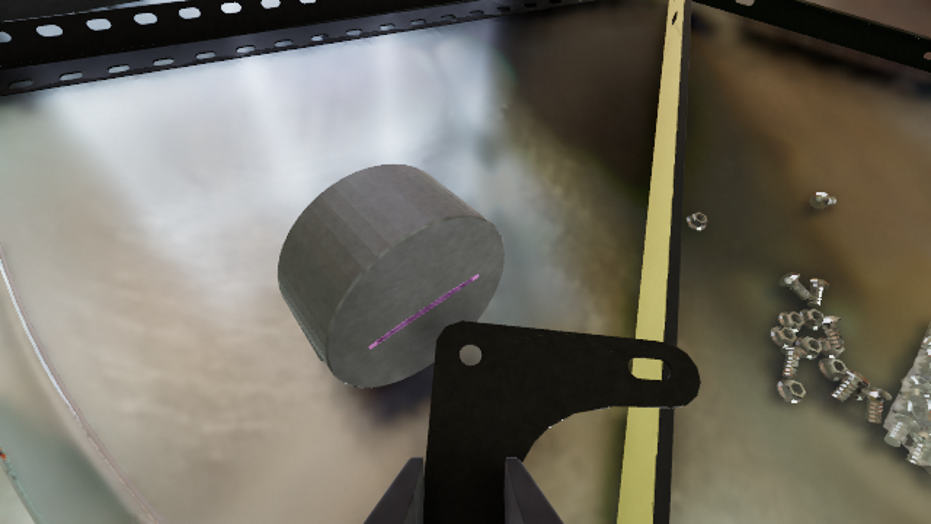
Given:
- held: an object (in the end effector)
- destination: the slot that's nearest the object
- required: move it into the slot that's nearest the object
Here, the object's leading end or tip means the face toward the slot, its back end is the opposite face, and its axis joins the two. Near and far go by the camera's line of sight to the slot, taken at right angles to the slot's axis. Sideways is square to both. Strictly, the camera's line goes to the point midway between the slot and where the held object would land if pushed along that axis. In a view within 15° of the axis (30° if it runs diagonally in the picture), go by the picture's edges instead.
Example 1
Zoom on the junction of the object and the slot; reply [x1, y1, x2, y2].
[270, 154, 640, 524]
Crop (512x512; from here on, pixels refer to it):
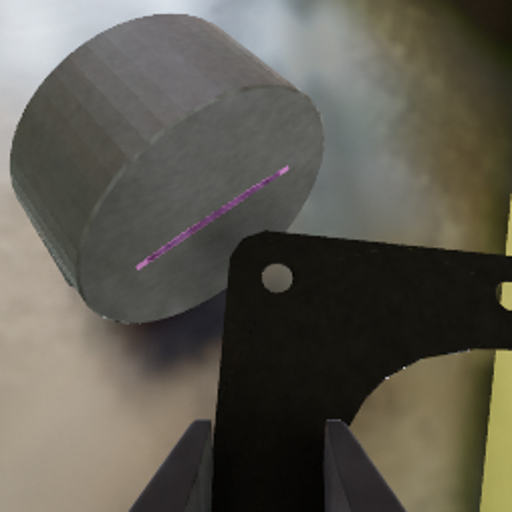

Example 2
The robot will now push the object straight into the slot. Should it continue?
Not yet. Swing the object's back end 8.8 degrees toward the viewer, pivoting on its leading end. Then slide it straight in.
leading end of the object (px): (242, 238)
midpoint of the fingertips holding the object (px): (268, 448)
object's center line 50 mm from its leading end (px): (417, 434)
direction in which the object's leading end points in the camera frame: [-0.65, -0.64, 0.40]
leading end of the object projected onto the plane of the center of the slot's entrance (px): (217, 212)
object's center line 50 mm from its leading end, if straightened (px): (420, 429)
